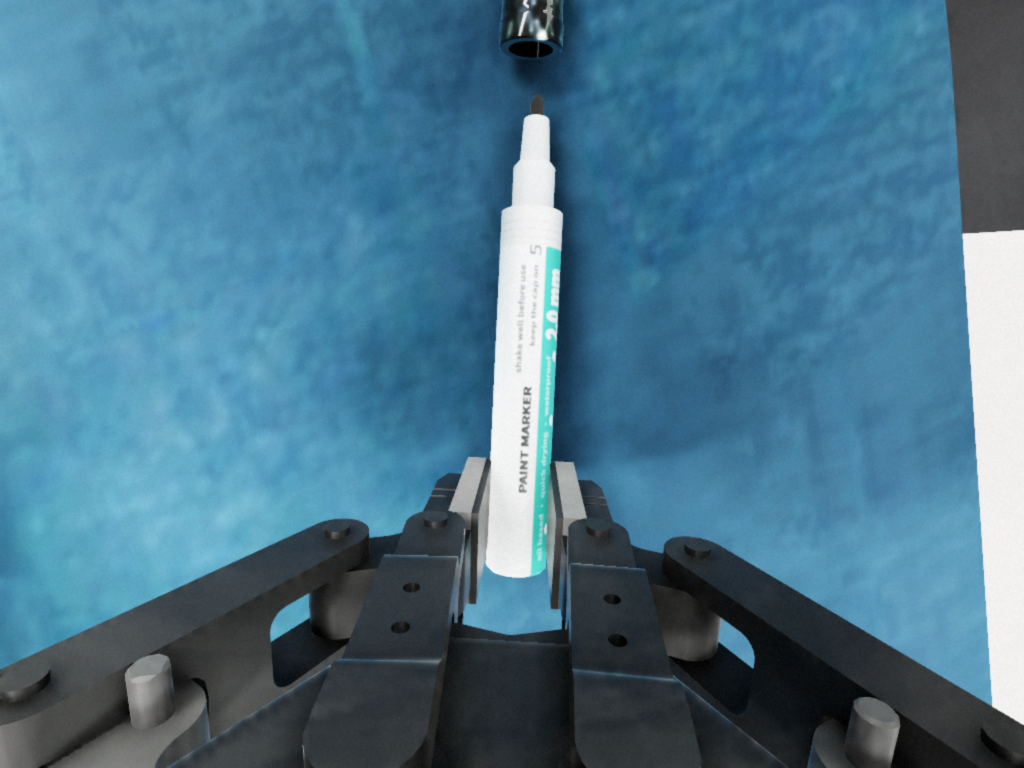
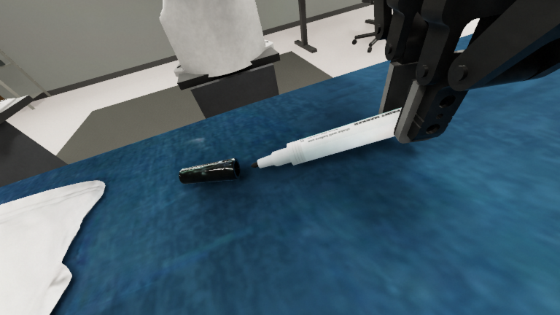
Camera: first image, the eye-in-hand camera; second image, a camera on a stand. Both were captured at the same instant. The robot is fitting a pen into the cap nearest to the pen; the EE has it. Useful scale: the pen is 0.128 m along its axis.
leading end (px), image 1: x=537, y=95
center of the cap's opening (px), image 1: x=530, y=49
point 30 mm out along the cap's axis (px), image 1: x=524, y=171
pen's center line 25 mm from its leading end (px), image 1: x=533, y=189
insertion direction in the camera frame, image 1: [0.04, -0.98, -0.22]
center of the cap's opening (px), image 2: x=237, y=168
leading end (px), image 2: x=251, y=166
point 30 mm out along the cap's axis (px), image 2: x=276, y=163
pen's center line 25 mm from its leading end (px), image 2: x=281, y=156
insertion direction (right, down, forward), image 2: [-0.98, 0.15, 0.09]
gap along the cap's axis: 10.3 mm
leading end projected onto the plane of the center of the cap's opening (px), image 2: x=238, y=168
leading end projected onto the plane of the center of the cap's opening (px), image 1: x=539, y=52
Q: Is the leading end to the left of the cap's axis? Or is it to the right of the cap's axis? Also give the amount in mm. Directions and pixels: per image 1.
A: 2.5 mm right
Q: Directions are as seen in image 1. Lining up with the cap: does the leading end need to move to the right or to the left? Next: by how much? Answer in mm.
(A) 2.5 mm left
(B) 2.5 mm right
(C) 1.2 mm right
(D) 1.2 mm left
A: A
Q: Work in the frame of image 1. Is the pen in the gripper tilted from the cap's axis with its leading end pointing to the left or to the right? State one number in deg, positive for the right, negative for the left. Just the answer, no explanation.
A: 0
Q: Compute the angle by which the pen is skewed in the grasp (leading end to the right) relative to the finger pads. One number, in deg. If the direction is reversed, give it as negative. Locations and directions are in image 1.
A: 0
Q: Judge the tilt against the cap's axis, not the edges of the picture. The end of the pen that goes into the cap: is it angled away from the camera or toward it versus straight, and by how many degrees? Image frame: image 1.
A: Away from the camera, 11°
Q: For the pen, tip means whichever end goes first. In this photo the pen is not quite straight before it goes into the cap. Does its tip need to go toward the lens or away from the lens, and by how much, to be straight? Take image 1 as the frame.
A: Toward the lens, 11°
